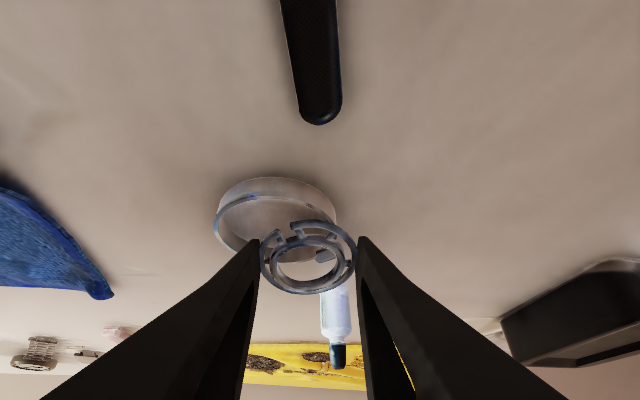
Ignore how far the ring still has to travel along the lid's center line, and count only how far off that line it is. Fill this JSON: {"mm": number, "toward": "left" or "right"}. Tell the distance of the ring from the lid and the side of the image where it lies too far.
{"mm": 12.2, "toward": "right"}

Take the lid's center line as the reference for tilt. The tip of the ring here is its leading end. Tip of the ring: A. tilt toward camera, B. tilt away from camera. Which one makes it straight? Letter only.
A

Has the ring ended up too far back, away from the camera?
Yes

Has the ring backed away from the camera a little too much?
Yes
